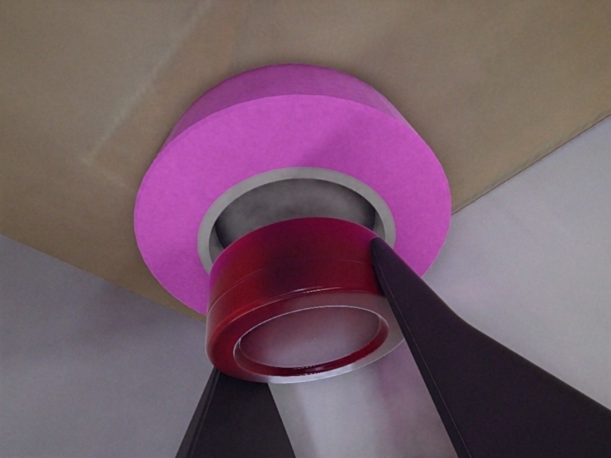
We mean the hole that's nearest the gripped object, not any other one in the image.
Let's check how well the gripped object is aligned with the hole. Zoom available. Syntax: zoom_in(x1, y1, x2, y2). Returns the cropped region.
zoom_in(150, 100, 440, 390)
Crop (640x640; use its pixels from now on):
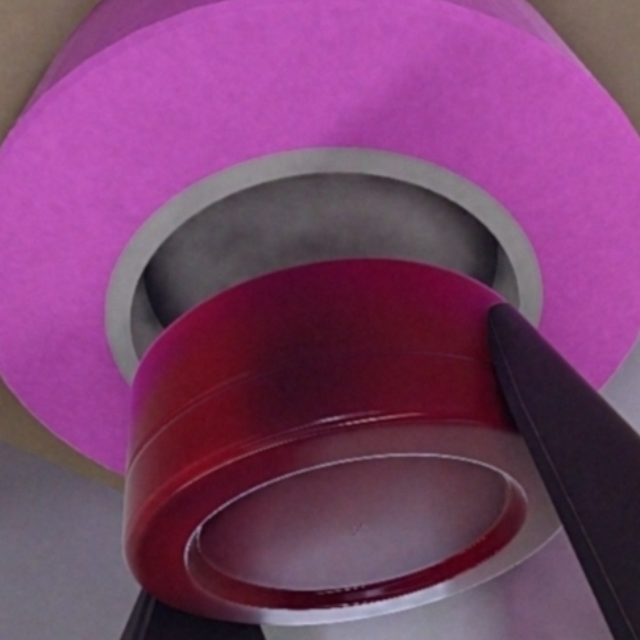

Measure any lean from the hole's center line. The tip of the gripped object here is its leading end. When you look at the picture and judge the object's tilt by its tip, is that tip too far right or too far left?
The tip is too far left.

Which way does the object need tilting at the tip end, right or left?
Right

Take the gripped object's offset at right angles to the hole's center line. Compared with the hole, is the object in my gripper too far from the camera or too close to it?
It's too far from the camera.

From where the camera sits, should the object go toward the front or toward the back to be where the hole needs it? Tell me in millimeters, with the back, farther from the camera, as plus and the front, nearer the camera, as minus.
-2.1 mm

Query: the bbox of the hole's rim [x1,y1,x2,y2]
[131, 171, 519, 450]

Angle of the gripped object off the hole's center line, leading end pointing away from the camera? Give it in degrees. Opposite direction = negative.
-5

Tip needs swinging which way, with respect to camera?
Away from the camera.

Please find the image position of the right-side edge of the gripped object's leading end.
(527, 371)

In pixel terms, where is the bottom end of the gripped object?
(336, 399)

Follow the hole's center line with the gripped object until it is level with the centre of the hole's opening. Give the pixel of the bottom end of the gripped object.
(331, 349)

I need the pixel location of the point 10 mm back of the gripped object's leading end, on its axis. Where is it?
(349, 480)

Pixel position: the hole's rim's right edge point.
(518, 319)

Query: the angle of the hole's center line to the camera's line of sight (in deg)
46
